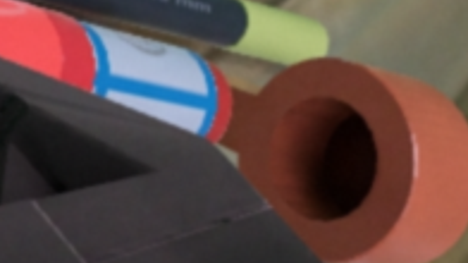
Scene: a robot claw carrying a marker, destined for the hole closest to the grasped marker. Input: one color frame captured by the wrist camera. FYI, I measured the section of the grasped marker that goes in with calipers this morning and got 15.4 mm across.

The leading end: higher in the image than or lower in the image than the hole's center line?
higher
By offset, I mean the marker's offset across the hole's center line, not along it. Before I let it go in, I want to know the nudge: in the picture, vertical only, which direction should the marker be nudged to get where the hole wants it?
Down
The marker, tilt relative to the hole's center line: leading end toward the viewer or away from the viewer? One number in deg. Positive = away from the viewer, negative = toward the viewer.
-0.3
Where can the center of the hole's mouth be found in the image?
(321, 158)
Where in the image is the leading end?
(196, 106)
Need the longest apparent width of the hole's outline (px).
125 px
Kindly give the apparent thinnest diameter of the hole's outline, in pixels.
108 px
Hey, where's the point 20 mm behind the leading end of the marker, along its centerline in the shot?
(110, 87)
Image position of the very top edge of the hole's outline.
(329, 96)
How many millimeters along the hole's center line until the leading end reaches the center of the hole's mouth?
36 mm
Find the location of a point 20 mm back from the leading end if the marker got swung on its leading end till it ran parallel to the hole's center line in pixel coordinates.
(111, 89)
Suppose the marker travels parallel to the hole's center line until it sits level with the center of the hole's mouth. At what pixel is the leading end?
(325, 131)
